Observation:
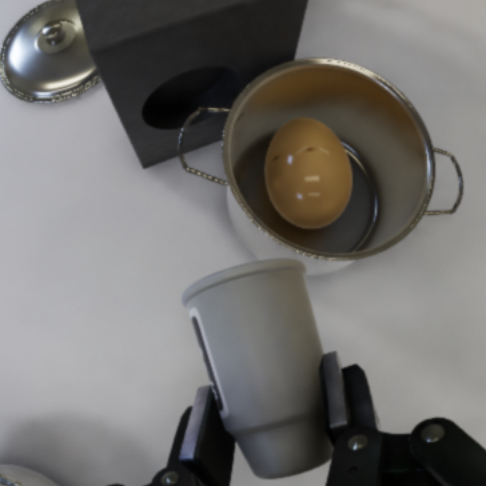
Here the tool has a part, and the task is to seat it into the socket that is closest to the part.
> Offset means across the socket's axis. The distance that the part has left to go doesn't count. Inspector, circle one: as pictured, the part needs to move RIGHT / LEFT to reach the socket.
Right
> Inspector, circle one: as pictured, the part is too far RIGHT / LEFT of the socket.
Left
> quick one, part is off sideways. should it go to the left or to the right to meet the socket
to the right
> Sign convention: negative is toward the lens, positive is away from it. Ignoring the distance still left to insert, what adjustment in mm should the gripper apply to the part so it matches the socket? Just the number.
19.8
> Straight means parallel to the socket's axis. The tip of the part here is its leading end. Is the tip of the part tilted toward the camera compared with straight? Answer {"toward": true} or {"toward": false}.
{"toward": false}
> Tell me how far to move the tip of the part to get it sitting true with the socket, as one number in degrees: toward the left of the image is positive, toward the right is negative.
7°
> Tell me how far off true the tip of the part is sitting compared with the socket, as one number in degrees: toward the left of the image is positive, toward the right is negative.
-7°
